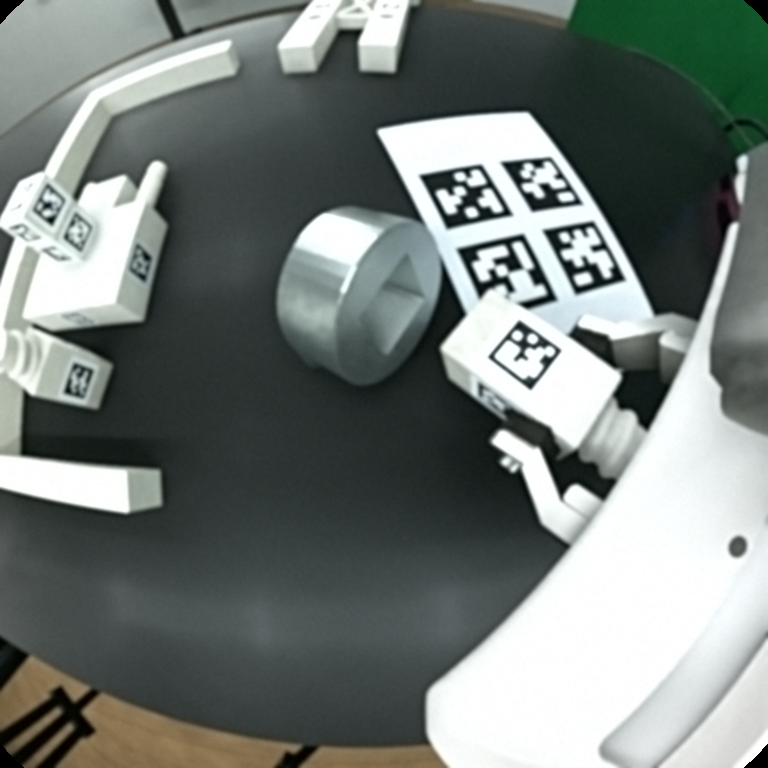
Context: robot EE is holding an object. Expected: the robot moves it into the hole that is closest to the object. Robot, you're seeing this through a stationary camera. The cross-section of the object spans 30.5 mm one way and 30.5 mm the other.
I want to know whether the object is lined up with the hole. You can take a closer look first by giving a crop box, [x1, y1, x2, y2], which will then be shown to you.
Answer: [220, 100, 640, 520]
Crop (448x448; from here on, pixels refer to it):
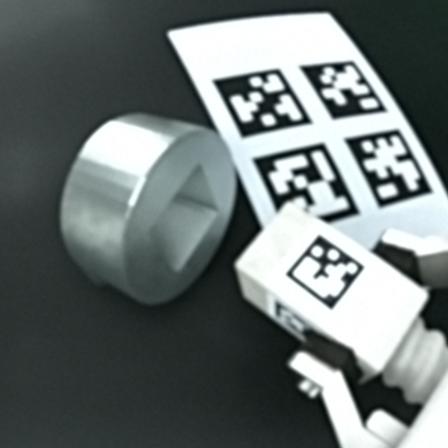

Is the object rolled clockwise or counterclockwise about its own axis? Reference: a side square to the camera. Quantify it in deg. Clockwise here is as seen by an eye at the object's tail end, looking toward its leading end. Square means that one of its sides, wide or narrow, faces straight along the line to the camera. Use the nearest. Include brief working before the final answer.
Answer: Across its leading end, its midline runs from [239, 281] to [288, 222]
Square to the camera, that would run from [242, 285] to [287, 216]
So it's rolled about 20° clockwise
Answer: 20 degrees clockwise

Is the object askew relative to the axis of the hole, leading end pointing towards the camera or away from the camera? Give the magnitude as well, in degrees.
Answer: 0 degrees

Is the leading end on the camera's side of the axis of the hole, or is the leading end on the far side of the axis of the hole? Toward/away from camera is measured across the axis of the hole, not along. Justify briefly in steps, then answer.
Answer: Leading end at [265, 250], hole at [187, 220]
Gap along the axis ≈ 29.8 mm
Pushed straight in, it lands at [198, 222]
Its miss has a component of 10.6 px away from the camera
Scale that way ≈ 1.26 px/mm
Offset = 10.6 / 1.26 = 8.4 mm
Answer: Far side

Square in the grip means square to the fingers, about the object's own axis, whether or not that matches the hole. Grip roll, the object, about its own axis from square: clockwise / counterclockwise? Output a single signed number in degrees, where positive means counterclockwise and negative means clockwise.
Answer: 0

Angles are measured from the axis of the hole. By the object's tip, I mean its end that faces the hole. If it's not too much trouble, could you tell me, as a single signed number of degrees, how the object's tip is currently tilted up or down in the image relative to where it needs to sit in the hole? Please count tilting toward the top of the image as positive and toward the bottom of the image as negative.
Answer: +9°

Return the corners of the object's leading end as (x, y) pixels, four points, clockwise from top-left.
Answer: [288, 199], [288, 240], [243, 295], [234, 264]

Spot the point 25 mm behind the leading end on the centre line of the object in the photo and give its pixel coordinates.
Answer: [321, 289]

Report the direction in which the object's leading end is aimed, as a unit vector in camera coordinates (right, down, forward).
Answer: [-0.71, -0.57, 0.41]

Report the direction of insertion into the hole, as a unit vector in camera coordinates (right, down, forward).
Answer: [-0.78, -0.44, 0.44]

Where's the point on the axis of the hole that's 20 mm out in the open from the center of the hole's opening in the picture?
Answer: [233, 240]

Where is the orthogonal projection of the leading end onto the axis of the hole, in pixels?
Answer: [257, 250]
